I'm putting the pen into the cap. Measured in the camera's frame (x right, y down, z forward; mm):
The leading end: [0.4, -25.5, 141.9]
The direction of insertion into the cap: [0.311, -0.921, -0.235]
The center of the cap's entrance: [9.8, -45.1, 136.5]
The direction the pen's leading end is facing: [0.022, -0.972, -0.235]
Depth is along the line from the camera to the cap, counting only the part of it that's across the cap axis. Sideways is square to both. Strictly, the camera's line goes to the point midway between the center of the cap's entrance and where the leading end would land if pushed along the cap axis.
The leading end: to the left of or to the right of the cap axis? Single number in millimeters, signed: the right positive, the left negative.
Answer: -2.7
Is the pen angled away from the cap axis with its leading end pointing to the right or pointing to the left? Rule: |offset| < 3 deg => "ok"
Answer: left
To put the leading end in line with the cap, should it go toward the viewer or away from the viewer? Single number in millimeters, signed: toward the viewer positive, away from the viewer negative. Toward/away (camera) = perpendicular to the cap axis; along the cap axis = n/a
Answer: 0.3
